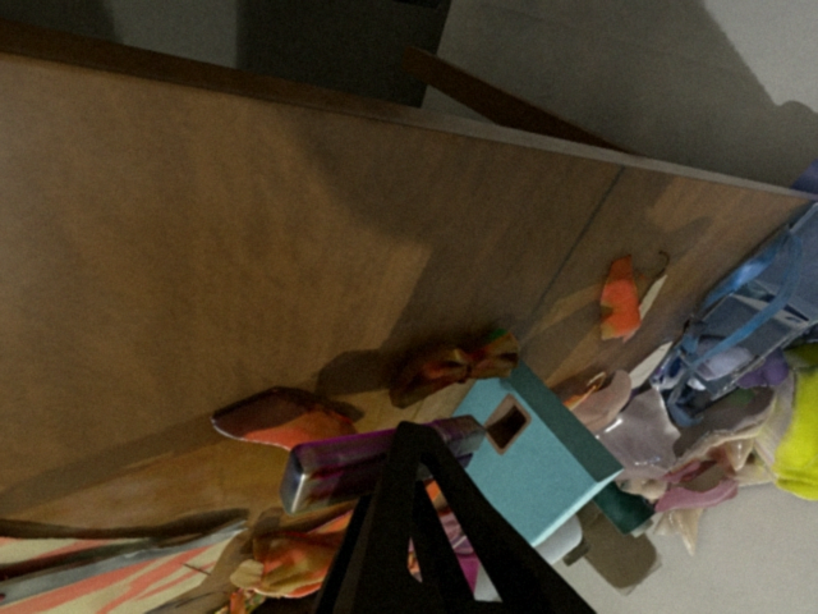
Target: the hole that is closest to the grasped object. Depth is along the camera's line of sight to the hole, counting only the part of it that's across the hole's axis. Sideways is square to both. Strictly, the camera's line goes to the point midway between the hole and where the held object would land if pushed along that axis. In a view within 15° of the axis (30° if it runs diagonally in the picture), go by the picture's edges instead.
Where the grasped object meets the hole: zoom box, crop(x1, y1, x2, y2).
crop(260, 300, 550, 590)
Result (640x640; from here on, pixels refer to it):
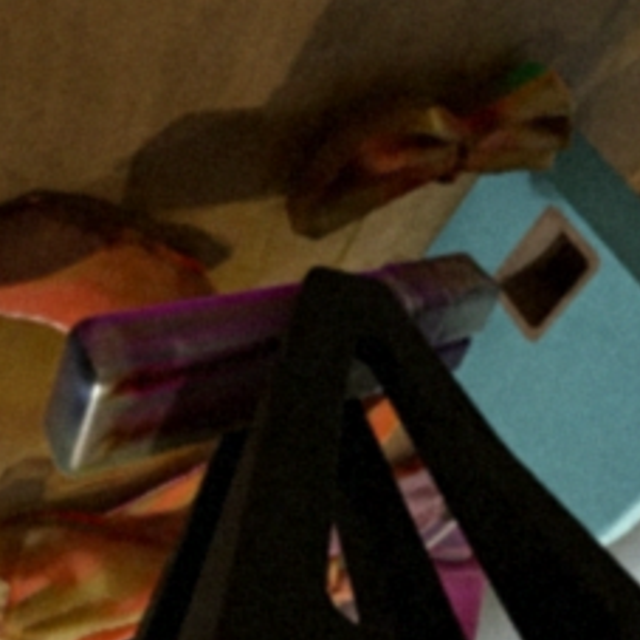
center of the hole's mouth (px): (541, 274)
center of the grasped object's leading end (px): (467, 309)
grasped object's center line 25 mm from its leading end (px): (372, 330)
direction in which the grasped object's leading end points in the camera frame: [0.78, 0.06, 0.62]
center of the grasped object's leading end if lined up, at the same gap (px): (453, 297)
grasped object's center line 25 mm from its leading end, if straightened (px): (375, 335)
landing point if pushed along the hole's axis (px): (555, 284)

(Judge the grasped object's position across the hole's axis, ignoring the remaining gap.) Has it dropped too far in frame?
Yes

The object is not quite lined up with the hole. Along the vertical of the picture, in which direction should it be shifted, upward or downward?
Upward

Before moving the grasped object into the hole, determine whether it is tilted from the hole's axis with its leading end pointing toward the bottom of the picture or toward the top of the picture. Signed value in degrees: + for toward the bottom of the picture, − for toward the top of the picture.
2

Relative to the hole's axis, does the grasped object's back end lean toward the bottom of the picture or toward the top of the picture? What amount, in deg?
up, 2 deg

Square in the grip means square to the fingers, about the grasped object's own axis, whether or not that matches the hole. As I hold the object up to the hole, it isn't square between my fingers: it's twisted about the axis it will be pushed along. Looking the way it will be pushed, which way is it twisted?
Counterclockwise

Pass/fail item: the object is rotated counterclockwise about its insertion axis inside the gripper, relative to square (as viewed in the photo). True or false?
True

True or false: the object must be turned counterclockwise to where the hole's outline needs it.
False

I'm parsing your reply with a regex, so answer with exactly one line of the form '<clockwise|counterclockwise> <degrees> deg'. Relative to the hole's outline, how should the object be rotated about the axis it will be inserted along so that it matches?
clockwise 11 deg
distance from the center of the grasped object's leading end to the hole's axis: 3.9 mm
